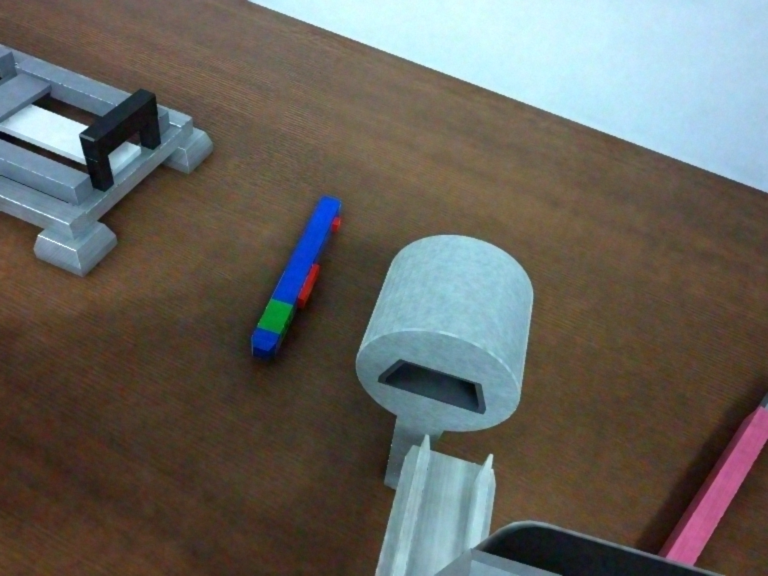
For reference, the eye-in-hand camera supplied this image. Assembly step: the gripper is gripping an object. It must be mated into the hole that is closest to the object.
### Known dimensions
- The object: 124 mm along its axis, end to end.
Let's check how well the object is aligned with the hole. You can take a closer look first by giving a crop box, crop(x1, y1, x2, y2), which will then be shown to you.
crop(320, 246, 650, 576)
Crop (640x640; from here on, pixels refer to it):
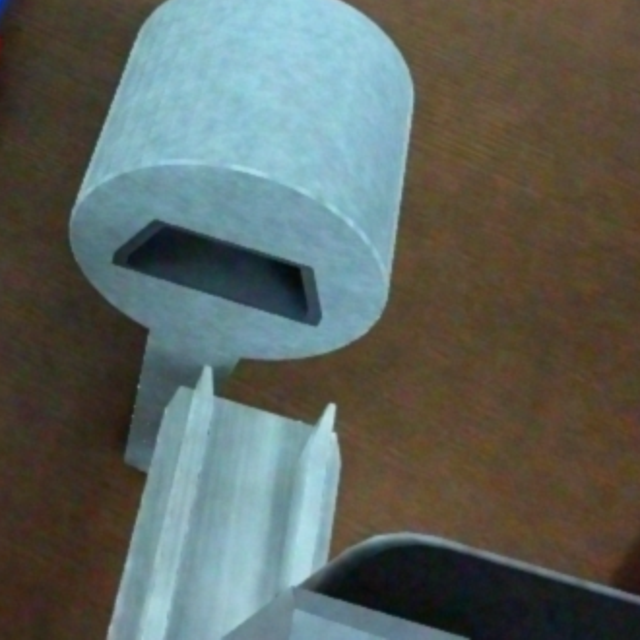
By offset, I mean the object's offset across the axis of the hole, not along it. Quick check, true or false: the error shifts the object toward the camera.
False
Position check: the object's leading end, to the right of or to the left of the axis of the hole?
right
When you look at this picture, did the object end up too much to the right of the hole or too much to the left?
right
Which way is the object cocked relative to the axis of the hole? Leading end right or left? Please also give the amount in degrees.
1 deg left
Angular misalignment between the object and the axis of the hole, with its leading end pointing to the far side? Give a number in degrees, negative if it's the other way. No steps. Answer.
-1
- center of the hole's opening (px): [223, 270]
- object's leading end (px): [262, 400]
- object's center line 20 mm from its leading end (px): [240, 515]
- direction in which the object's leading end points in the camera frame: [0.25, -0.71, 0.66]
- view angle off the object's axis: 62 deg
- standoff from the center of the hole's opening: 17.4 mm
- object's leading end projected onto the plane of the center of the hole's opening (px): [280, 312]
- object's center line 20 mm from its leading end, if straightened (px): [238, 514]
